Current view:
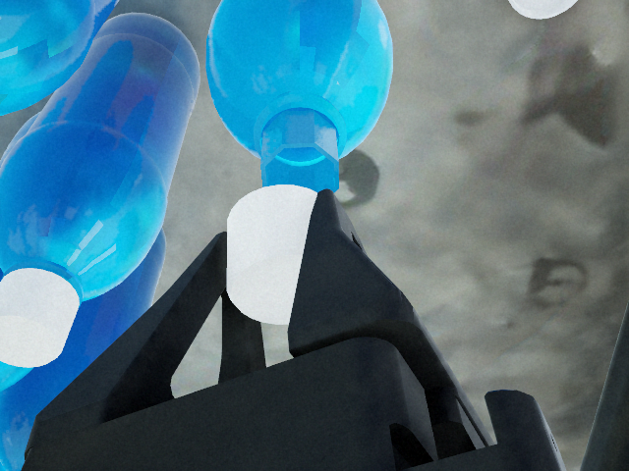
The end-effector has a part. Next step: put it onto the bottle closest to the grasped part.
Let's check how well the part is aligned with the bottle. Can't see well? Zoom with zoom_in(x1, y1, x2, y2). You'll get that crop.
zoom_in(130, 110, 360, 340)
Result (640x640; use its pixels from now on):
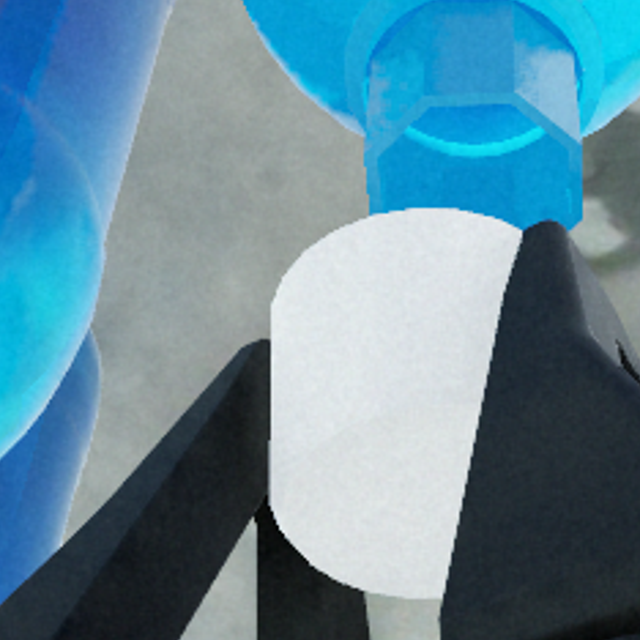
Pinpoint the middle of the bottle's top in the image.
[474, 187]
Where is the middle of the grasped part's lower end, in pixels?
[423, 321]
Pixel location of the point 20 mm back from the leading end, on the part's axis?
[435, 473]
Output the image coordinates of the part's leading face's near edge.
[425, 207]
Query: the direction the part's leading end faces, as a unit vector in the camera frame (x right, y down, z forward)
[-0.09, -0.72, 0.69]
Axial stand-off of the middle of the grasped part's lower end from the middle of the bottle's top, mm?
21.5 mm
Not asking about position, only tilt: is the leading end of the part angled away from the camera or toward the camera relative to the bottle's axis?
Toward
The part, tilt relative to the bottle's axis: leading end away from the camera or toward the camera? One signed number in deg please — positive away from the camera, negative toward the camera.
-8.0
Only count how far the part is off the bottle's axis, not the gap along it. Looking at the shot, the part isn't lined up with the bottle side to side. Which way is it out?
Left
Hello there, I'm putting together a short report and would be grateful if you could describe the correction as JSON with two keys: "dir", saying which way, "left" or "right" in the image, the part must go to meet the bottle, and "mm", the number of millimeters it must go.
{"dir": "right", "mm": 5.2}
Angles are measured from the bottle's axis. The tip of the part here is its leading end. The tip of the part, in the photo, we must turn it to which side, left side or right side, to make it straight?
right
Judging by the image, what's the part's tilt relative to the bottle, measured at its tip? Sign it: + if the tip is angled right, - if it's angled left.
-4.2°
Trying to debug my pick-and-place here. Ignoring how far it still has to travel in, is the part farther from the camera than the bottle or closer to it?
Farther
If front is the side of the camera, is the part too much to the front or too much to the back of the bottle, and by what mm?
Too much to the back, 2.2 mm.
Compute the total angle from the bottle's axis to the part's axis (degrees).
9.0 degrees
